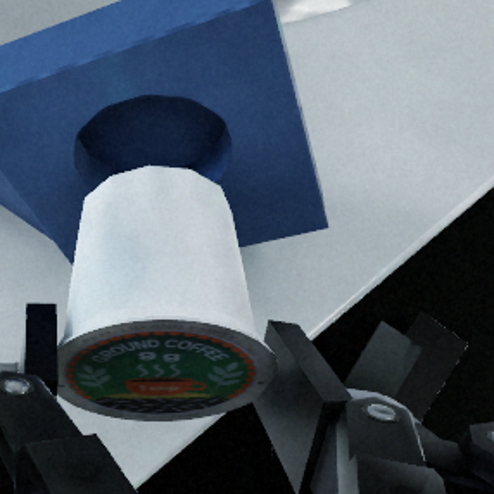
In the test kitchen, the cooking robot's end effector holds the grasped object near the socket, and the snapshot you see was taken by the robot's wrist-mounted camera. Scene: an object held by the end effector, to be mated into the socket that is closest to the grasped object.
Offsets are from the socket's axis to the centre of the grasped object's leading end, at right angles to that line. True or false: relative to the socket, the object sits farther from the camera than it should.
True
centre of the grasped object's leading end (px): (154, 213)
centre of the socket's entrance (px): (151, 155)
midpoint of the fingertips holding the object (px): (153, 346)
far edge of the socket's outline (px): (153, 206)
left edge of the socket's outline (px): (72, 160)
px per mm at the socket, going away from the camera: 2.8
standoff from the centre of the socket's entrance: 12.7 mm
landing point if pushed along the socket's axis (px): (153, 175)
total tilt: 0°
